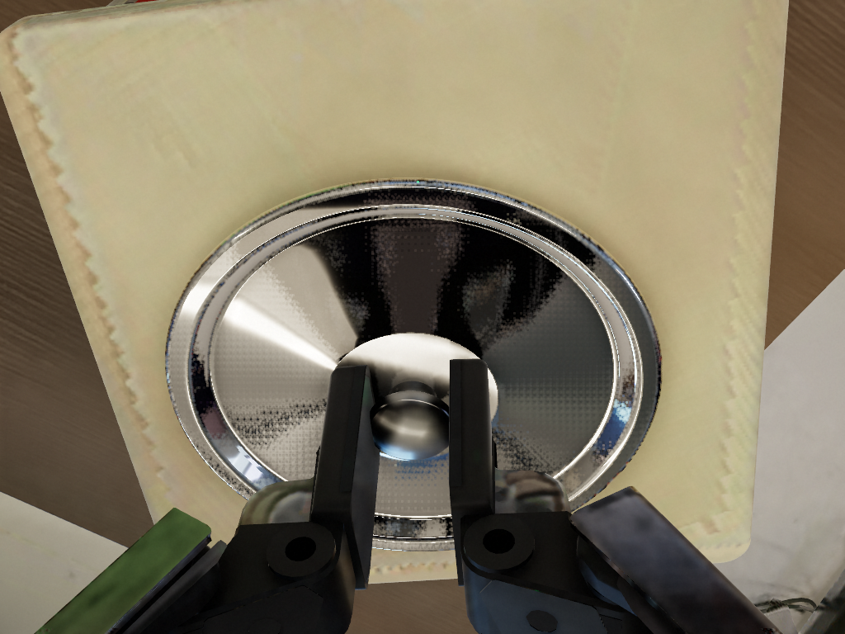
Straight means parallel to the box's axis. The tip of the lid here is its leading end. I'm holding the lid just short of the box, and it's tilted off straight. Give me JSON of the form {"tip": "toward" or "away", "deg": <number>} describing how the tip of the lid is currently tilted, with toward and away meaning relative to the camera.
{"tip": "toward", "deg": 7}
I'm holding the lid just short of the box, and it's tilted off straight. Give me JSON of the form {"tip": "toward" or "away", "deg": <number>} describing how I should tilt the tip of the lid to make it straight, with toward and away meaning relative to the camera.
{"tip": "away", "deg": 7}
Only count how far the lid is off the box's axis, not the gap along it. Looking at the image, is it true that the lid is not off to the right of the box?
Yes
